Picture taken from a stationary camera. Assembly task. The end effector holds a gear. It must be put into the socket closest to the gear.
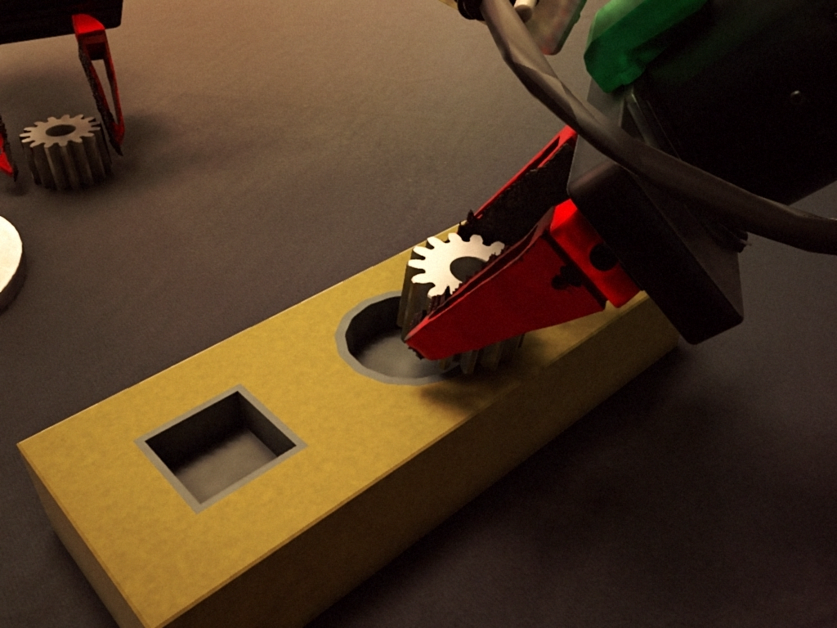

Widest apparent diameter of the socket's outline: 131 px
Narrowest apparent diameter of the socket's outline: 83 px
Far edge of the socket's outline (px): [413, 294]
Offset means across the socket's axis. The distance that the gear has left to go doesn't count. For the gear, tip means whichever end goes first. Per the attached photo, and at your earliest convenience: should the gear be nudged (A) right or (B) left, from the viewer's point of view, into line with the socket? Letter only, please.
B
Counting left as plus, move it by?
16.1 mm
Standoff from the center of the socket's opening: 3.4 mm
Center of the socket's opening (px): [411, 334]
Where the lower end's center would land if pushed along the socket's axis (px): [459, 338]
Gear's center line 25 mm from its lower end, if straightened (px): [460, 268]
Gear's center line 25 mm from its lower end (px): [473, 271]
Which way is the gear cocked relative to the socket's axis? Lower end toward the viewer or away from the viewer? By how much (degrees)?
Away, 2°
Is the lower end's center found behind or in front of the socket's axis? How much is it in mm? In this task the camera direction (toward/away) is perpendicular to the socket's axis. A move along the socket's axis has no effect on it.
In front, 2.5 mm
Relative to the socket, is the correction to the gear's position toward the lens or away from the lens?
Away from the lens
